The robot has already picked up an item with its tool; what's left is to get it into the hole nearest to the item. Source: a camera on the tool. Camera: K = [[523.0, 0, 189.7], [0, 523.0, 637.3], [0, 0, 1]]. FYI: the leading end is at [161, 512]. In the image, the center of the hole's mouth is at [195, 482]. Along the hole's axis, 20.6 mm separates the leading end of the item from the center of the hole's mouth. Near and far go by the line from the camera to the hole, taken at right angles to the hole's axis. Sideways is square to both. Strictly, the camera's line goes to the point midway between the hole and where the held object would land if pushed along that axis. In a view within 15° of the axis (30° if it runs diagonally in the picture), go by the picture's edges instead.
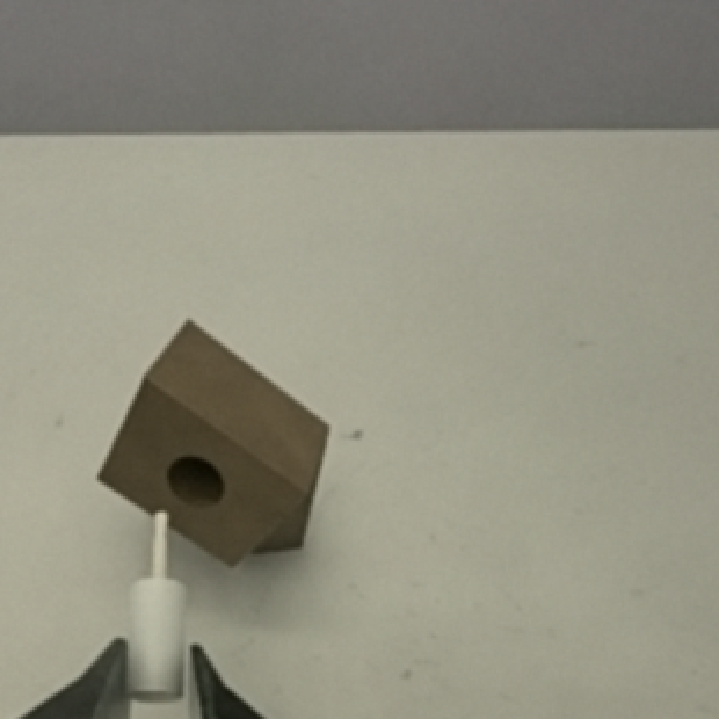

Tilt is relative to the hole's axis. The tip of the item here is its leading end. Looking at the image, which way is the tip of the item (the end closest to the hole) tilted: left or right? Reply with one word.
left
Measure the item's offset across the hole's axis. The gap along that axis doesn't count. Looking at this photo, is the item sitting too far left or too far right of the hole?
It's sitting too far left.
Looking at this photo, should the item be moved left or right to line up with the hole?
It should be moved right.
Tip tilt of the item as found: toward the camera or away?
As found, the tip is tilted 11° toward the camera.
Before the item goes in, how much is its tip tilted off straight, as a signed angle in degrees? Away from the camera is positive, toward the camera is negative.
-11°
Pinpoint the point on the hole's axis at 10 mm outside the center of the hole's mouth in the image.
[185, 501]
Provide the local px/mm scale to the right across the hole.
3.1
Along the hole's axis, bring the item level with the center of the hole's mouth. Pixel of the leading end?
[184, 472]
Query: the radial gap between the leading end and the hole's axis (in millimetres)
5 mm
